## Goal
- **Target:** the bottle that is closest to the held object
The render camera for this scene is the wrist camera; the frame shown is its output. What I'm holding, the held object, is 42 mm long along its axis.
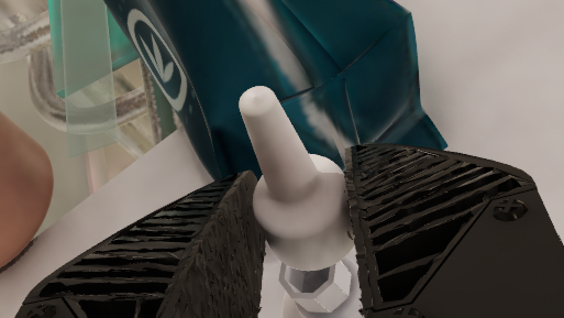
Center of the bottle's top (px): (307, 269)
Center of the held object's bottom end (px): (315, 229)
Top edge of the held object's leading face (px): (317, 189)
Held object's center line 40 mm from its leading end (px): (259, 106)
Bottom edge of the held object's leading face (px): (313, 273)
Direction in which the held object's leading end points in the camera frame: [0.21, 0.61, 0.76]
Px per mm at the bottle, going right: 4.0
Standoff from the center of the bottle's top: 24.8 mm
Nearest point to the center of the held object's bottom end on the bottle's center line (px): (265, 230)
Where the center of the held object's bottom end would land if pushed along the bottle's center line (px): (352, 269)

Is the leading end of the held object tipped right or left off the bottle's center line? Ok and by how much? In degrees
Left, 6°

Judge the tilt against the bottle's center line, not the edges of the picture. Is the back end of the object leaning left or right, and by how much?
Right, 6°

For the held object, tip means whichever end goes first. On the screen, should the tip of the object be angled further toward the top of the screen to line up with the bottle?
Yes

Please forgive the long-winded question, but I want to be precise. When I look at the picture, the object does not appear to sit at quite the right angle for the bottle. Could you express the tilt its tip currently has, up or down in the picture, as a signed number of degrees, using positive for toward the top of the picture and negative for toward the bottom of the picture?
-8°
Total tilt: 10°
